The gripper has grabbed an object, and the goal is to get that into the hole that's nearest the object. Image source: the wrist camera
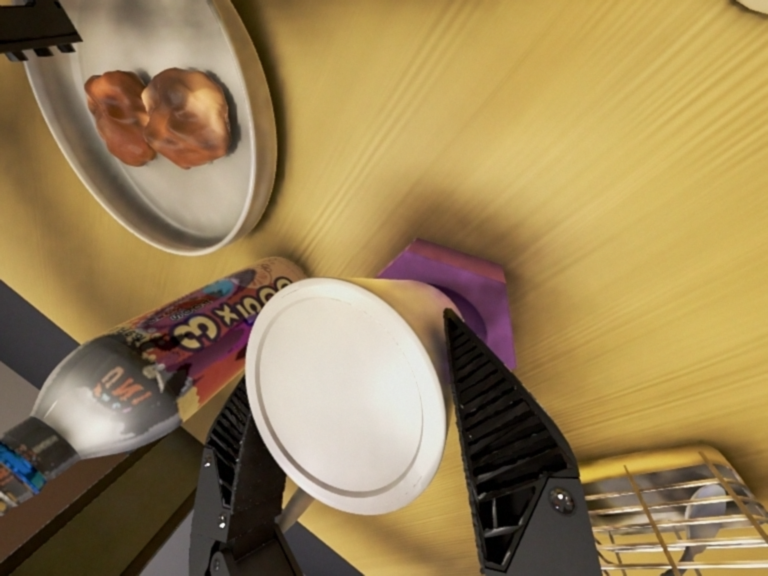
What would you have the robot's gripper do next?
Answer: Tilt the object's back end 11 degrees right and 17 degrees away from the camera, pivoting on its leading end. Shift the object 11 mm right and 2 mm away from the camera. Then push it straight in.

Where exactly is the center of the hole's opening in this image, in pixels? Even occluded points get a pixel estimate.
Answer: [428, 333]

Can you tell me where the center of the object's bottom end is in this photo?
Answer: [409, 336]

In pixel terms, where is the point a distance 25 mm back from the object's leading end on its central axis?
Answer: [396, 346]

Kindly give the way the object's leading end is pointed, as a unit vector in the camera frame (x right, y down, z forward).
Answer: [0.41, -0.08, 0.91]

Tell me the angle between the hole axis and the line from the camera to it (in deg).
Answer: 36 degrees

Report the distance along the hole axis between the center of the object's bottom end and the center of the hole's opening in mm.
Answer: 13 mm

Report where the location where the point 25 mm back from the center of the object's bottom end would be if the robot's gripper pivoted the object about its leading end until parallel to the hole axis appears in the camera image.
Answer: [400, 360]

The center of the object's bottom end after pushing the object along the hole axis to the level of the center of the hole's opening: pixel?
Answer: [414, 325]
